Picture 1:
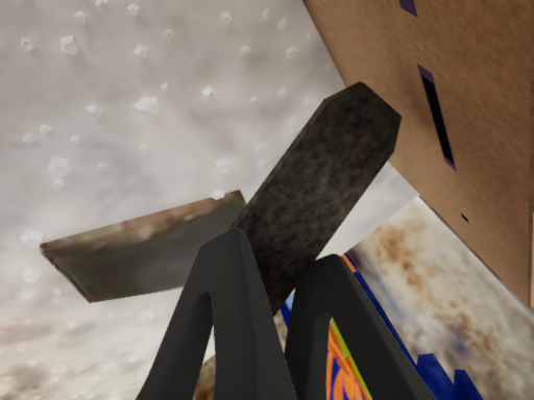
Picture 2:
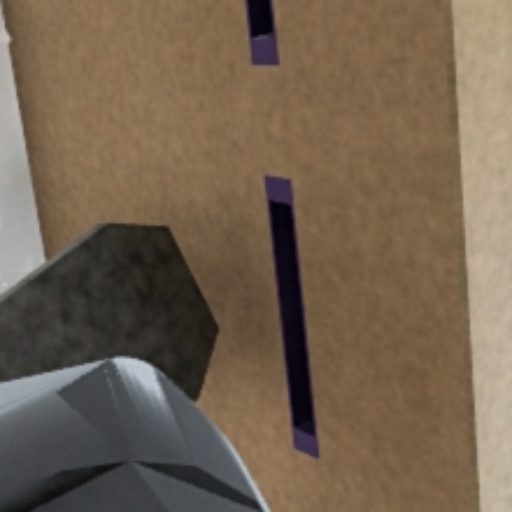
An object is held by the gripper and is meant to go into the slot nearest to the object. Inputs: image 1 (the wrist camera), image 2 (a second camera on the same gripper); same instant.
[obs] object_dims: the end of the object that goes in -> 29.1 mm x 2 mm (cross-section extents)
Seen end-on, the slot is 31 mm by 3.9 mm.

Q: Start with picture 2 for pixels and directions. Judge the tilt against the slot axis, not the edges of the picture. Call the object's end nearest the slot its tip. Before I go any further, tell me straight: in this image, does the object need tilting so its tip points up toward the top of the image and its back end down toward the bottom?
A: No

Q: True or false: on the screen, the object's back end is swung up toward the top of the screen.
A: False

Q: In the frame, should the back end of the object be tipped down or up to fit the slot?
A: up

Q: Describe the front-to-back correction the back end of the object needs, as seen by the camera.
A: Leaning away from the camera

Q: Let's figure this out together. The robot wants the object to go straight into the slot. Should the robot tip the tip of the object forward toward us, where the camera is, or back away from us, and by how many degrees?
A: Forward toward us, 3 degrees.

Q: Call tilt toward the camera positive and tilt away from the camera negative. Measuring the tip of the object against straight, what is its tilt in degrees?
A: -3°

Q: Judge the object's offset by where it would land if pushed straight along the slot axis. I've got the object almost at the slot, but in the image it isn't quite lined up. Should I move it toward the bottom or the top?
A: bottom

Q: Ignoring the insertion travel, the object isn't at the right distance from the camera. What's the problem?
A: It's too far from the camera.

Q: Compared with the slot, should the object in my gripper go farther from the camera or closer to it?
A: It should go closer to the camera.

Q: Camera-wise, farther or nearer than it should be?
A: Farther

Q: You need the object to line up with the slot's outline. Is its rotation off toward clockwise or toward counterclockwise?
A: It's off toward counterclockwise.

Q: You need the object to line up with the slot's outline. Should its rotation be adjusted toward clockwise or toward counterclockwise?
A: It should be adjusted toward clockwise.
